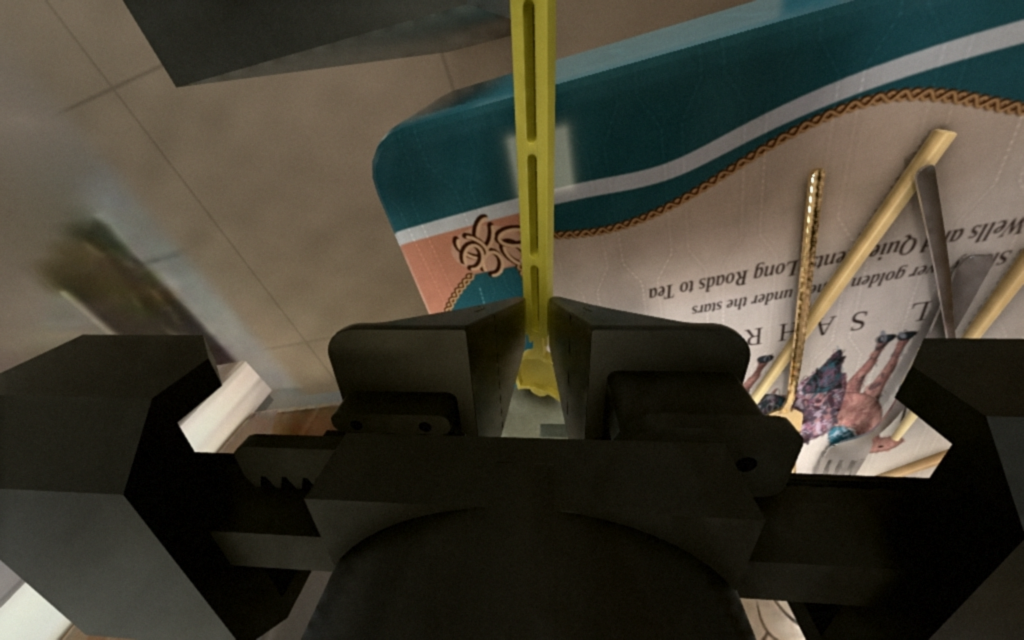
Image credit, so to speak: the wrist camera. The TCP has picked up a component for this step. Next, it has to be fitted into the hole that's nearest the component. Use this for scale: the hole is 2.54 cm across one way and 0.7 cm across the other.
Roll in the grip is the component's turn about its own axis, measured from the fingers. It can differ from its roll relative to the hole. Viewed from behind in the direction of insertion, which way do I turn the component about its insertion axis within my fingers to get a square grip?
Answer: Anticlockwise
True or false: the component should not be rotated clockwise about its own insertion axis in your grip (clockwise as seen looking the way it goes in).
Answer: True
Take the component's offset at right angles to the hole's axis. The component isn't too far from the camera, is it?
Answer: Yes, it is.
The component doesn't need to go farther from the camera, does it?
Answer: No, it doesn't.
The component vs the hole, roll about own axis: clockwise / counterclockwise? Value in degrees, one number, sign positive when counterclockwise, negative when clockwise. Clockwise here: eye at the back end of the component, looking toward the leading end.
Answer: -18
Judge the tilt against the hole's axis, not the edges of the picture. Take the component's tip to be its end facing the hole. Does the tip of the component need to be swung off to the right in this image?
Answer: Yes.
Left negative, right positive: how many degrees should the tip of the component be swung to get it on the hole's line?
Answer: 4°
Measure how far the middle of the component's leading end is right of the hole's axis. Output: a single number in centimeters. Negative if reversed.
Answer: -1.1
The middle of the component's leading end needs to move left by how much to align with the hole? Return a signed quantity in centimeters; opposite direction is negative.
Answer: -1.1
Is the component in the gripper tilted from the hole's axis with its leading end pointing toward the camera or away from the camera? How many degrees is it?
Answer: away, 1°
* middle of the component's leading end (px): (540, 392)
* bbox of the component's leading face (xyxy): [517, 382, 564, 402]
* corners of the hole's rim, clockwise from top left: (540, 423), (599, 424), (601, 438), (539, 437)
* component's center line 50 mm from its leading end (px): (539, 299)
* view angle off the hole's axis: 38°
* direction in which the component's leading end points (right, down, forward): [0.06, 0.80, 0.60]
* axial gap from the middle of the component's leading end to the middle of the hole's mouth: 0.8 cm
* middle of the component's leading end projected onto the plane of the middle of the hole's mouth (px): (541, 404)
